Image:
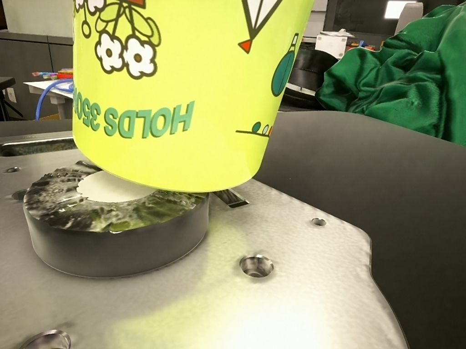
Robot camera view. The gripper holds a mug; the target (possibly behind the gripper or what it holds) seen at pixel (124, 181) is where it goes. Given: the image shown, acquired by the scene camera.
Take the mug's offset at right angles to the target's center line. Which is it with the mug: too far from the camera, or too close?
Too far from the camera, 20.0 mm.
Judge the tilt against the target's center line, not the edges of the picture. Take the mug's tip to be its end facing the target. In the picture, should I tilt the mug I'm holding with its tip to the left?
No
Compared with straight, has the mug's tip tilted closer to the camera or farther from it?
Farther from the camera.
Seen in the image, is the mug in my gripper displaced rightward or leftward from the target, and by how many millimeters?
Rightward, 22.1 mm
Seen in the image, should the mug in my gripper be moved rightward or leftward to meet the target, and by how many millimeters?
Leftward, 22.1 mm
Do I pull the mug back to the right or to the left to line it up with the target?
left
